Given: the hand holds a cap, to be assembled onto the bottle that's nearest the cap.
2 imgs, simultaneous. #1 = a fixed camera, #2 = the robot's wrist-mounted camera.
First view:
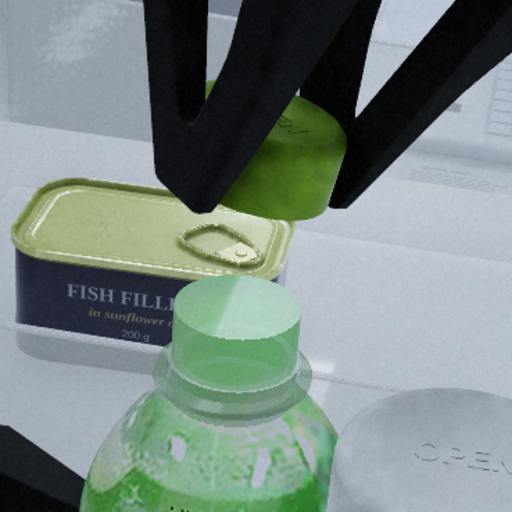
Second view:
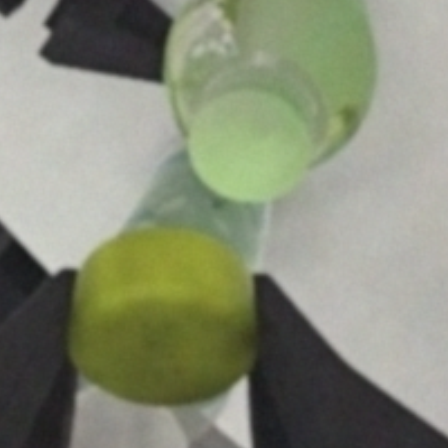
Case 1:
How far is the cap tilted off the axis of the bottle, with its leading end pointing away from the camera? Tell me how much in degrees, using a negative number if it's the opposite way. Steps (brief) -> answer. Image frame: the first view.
If it were straight, the cap would be seen about 64° from end-on
It's seen about 67° from end-on
Its tail end leans 67 - 64 = 3° away from the camera, so its leading end points towards the camera
Answer: -3

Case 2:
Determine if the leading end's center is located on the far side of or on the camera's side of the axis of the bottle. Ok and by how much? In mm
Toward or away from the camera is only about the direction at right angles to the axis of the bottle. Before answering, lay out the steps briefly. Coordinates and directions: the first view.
The first view: leading end at (249, 179), bottle at (238, 305)
The second view: leading end at (164, 296), bottle at (249, 148)
Let g be the gap along the axis, d the offset away from the first view's camera, and s the offset to the right in the first view
s ≈ 0.3 mm
In the first view it looks 23.1 mm out along the axis: 0.86 g + 0.5 d = 23.1
In the second view it looks 28.0 mm out along the axis: 0.43 g - 0.8 d + 0.42 s = 28.0
Solving: g = 35.9 mm, d = -15.5 mm
Answer: Camera's side, 15.5 mm

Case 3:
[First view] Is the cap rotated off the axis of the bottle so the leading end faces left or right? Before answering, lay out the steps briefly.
Leading end at (249, 179)
10 mm back along its center line: (265, 130)
If it were straight, that would be at (253, 129)
The difference has a component of 12.2 px right
At about 5.58 px/mm, that's 12.2 / 5.58 = 2.2 mm
Its tail end leans asin(2.2 / 10) = 13° that way, so its leading end points left
Answer: Left
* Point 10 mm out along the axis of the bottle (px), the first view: (241, 262)
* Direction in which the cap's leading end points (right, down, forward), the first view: [-0.33, 0.87, 0.36]
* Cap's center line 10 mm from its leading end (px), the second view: (162, 339)
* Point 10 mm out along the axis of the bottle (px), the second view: (243, 170)
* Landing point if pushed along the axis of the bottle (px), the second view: (202, 196)
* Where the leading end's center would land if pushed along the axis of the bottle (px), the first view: (236, 346)

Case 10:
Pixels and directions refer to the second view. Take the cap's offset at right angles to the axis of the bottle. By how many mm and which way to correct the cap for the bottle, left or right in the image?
6.2 mm right

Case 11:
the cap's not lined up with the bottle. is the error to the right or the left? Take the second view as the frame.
to the left
